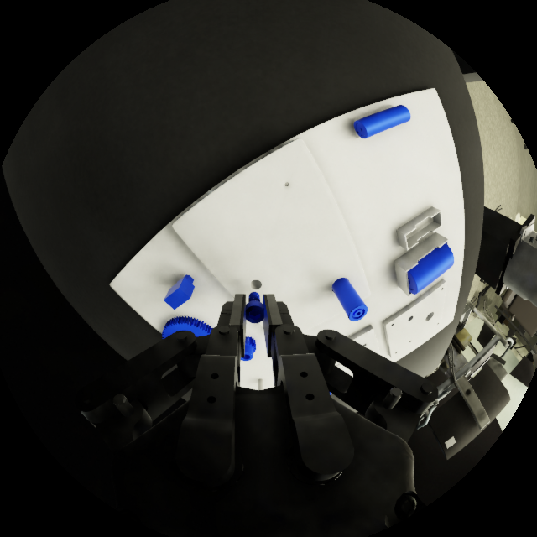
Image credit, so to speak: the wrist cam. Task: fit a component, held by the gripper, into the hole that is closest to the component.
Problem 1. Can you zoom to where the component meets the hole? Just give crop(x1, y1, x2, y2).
crop(210, 240, 310, 340)
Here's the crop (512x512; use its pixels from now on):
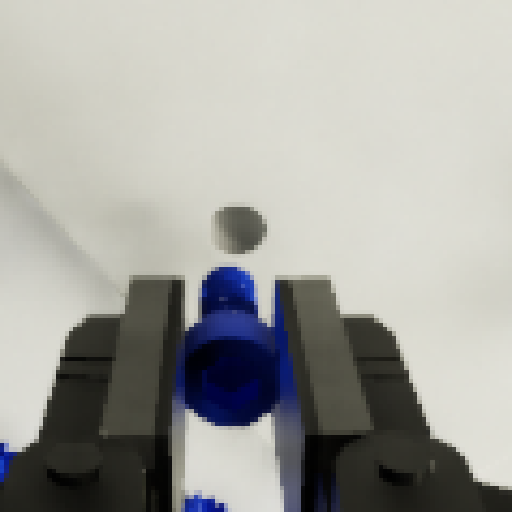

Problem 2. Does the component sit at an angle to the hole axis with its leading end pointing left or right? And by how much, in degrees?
0°

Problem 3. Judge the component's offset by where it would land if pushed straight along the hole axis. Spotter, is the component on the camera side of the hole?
No

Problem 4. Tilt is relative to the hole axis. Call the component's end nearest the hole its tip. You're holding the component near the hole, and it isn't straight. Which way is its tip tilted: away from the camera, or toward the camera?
away

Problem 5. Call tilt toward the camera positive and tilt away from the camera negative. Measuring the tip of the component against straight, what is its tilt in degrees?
-15°
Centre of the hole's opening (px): (236, 230)
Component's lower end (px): (227, 290)
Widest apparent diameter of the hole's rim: 59 px
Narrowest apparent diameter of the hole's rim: 48 px
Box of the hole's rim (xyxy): [207, 205, 265, 254]
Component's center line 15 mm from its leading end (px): (229, 335)
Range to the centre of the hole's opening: 15.5 cm
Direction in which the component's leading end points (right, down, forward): [-0.08, -0.26, 0.96]
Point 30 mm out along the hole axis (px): (243, 362)
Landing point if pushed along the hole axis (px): (226, 247)
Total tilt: 15°
